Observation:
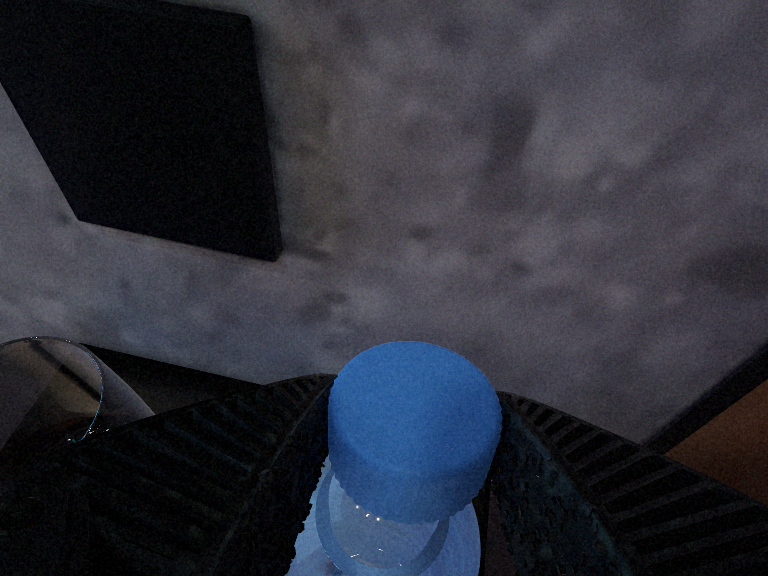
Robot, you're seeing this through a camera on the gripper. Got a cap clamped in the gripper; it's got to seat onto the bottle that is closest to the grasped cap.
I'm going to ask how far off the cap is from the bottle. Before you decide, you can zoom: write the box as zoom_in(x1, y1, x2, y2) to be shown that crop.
zoom_in(280, 286, 570, 576)
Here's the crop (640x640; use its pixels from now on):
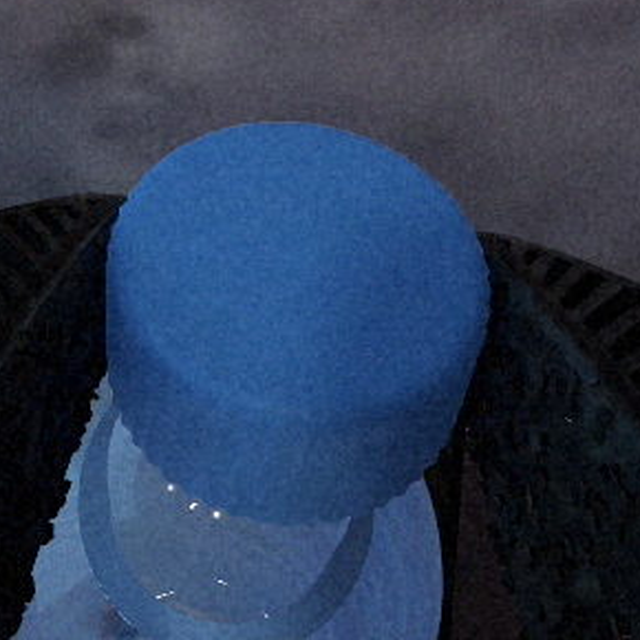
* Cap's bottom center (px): (283, 353)
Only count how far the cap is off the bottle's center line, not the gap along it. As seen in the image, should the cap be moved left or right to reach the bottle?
Left
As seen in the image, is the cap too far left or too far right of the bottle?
Too far right
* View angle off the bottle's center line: 16.3 degrees
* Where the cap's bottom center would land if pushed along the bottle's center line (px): (261, 436)
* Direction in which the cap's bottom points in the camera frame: [-0.07, 0.79, 0.61]
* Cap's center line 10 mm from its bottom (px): (295, 278)
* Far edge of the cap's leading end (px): (314, 223)
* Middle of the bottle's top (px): (233, 462)
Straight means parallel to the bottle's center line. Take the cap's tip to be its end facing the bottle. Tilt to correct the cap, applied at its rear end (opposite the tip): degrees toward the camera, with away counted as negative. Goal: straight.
13.7°
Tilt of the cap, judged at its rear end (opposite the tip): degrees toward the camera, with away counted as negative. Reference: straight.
-13.7°
